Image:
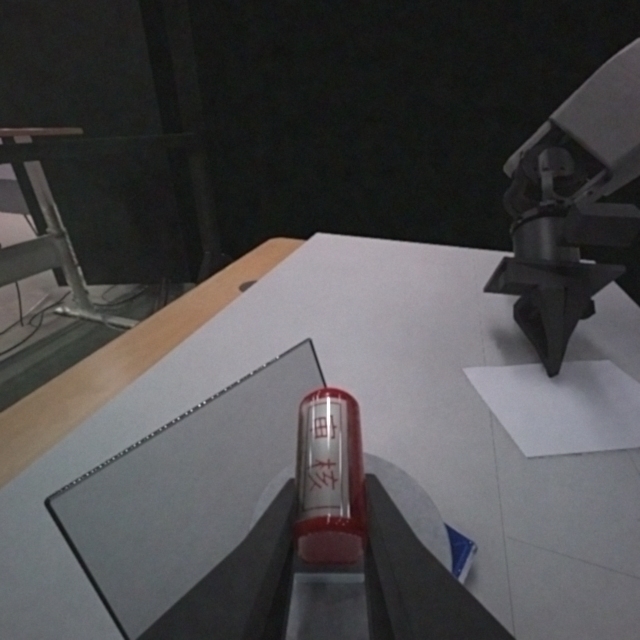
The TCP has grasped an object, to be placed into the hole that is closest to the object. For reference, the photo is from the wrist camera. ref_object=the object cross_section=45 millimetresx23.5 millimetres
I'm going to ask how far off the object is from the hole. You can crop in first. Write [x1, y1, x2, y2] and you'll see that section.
[140, 250, 530, 640]
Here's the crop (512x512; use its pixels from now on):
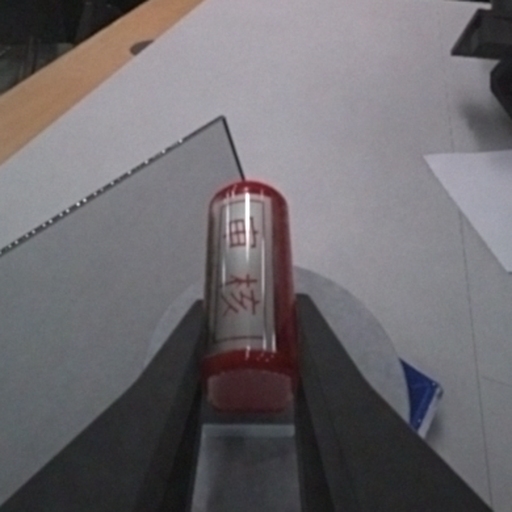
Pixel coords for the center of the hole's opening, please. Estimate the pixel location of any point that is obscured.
(272, 367)
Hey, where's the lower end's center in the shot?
(247, 339)
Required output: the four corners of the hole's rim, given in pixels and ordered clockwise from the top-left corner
(221, 307), (289, 296), (337, 444), (248, 463)
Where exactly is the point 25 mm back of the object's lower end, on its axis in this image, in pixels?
(248, 309)
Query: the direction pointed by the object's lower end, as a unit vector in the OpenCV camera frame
[0.01, 0.69, 0.72]
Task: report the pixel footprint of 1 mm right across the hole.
3.3
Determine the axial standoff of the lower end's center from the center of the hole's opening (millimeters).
15.9
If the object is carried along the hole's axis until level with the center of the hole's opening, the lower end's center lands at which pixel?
(246, 371)
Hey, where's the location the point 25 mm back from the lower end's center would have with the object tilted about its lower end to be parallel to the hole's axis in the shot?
(249, 281)
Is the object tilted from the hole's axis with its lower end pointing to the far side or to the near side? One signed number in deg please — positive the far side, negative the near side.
17
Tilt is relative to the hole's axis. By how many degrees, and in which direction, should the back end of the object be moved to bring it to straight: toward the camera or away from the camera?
17°, away from the camera
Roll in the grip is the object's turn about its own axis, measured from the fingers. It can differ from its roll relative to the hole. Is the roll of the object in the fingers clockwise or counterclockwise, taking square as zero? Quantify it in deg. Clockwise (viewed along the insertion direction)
3° counterclockwise
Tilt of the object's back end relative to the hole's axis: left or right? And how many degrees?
1° right
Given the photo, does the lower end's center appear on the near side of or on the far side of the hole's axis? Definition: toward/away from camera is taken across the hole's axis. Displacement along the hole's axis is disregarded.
Near side
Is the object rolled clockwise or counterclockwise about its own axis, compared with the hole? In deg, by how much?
11° clockwise
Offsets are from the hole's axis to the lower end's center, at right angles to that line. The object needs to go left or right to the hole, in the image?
Right
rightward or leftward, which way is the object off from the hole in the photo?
leftward
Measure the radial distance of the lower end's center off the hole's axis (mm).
7.9
